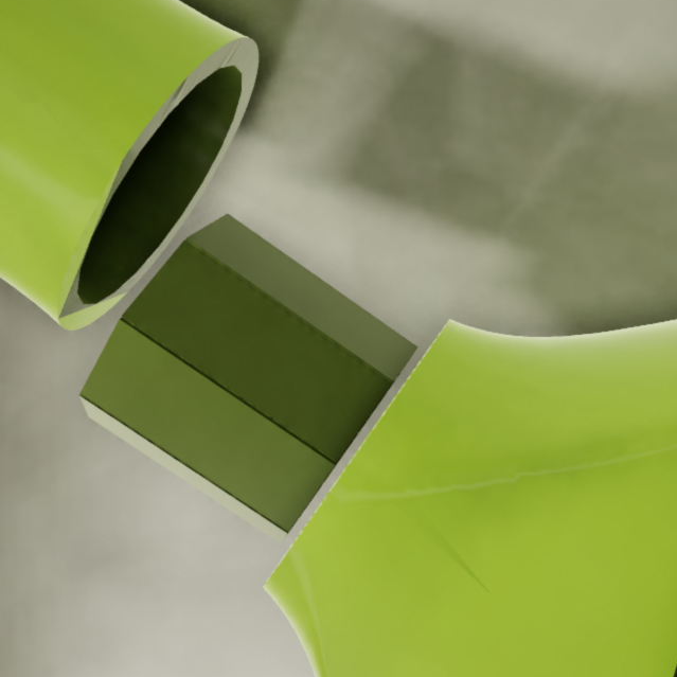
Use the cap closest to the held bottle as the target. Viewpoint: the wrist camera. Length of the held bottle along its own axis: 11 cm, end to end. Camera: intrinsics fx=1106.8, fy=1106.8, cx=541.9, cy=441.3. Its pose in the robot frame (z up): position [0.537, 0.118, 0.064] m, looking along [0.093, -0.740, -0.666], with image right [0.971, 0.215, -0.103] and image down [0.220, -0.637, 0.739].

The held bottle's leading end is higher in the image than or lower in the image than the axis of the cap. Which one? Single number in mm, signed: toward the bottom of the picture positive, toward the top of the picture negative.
+6.5

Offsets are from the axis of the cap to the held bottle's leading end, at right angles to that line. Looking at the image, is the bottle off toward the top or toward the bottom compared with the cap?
It's off toward the bottom of the image.

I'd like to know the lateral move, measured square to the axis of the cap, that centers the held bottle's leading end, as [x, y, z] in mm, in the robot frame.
[2.4, 5.2, -3.4]

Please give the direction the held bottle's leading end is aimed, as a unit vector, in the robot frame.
[-0.92, 0.29, -0.25]

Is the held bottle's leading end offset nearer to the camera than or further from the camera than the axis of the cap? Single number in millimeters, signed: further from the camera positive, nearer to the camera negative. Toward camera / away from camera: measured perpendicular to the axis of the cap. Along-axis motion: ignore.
+1.7

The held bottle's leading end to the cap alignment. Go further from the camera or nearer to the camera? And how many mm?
Nearer, 1.7 mm

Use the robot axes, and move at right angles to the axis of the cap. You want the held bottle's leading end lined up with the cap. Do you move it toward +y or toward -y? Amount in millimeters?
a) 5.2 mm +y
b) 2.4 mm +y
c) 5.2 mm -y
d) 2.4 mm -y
a

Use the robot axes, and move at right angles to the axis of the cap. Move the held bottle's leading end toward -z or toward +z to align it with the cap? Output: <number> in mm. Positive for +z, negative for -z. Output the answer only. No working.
-3.4

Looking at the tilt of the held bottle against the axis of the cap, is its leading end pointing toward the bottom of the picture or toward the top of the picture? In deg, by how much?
Up, 2°

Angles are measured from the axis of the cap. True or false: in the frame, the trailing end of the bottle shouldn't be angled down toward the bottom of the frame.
True

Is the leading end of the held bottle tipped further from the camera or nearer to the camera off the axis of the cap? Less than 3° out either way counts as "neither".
neither

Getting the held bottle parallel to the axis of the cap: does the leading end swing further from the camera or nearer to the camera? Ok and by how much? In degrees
Nearer, 1°

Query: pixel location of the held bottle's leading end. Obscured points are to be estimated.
(157, 315)

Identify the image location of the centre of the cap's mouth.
(162, 187)

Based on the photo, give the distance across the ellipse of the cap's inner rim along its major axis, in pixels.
280 px

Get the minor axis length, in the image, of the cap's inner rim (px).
70 px

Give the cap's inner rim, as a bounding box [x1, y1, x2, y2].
[76, 66, 241, 301]

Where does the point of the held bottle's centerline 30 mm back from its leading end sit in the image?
(566, 594)

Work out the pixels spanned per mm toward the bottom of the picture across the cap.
17.4

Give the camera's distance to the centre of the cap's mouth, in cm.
6.9 cm

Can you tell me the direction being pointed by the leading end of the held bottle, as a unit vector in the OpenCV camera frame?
[-0.81, -0.57, -0.14]

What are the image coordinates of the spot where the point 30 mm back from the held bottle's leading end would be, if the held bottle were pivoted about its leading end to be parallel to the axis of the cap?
(572, 579)

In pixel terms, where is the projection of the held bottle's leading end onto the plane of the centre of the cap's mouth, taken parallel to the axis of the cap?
(106, 283)

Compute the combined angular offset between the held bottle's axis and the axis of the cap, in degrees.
2°
